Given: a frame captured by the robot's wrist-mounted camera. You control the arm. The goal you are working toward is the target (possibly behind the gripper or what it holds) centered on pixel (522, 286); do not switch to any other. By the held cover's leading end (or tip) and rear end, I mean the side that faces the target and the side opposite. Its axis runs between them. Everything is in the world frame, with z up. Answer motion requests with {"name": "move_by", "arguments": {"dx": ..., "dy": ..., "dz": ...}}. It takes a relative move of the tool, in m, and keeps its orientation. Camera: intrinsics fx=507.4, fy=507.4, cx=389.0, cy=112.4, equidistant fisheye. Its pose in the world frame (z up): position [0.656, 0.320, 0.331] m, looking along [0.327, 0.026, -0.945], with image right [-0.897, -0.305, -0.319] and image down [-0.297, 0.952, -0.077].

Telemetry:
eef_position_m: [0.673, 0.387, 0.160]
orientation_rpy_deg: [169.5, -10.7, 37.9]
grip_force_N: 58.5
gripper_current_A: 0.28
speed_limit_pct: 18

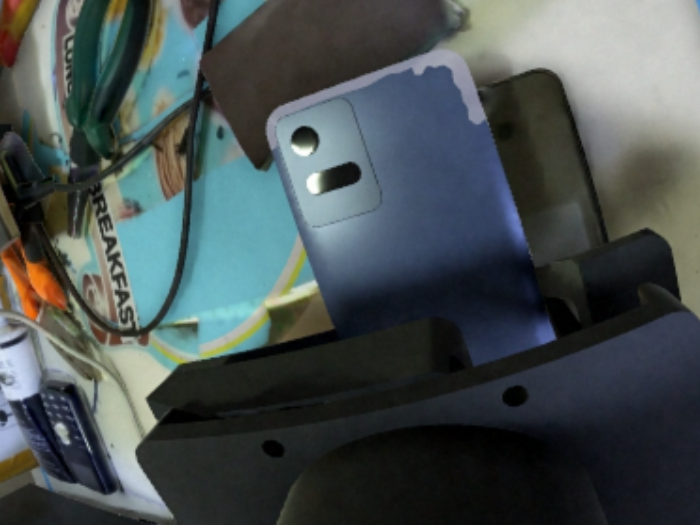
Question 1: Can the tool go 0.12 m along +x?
{"name": "move_by", "arguments": {"dx": 0.120, "dy": 0.000, "dz": 0.000}}
